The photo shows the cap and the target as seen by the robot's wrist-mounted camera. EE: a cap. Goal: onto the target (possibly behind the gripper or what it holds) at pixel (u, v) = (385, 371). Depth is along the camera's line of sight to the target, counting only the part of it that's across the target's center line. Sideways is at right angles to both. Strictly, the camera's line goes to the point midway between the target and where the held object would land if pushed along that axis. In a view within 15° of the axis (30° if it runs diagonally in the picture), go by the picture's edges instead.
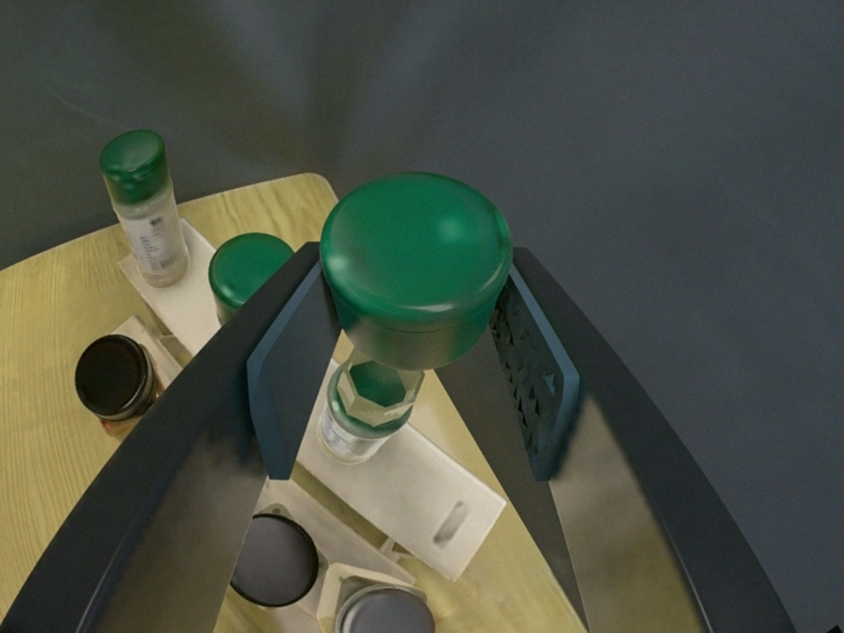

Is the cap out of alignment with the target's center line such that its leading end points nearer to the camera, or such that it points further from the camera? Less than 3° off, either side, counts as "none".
Further

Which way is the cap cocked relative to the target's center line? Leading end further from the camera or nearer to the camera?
Further

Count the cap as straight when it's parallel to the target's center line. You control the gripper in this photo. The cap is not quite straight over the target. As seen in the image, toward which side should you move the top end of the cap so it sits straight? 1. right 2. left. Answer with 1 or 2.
1

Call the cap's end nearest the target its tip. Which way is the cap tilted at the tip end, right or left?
Right

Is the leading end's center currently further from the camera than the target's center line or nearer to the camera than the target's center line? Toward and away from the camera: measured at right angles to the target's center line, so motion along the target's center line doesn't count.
Nearer

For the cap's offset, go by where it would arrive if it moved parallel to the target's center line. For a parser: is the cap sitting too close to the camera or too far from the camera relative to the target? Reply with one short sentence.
It is too close to the camera.

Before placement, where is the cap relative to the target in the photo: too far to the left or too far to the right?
It's too far to the left.

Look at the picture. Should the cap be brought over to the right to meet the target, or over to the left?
right

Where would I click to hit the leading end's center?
(414, 299)

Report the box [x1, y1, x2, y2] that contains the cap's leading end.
[337, 240, 490, 371]

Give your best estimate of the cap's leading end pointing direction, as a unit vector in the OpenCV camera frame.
[-0.03, 0.49, 0.87]

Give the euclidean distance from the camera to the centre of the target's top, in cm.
14.2 cm

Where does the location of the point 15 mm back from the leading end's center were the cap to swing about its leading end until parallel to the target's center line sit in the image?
(435, 259)

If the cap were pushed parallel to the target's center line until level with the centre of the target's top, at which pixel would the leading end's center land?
(369, 384)
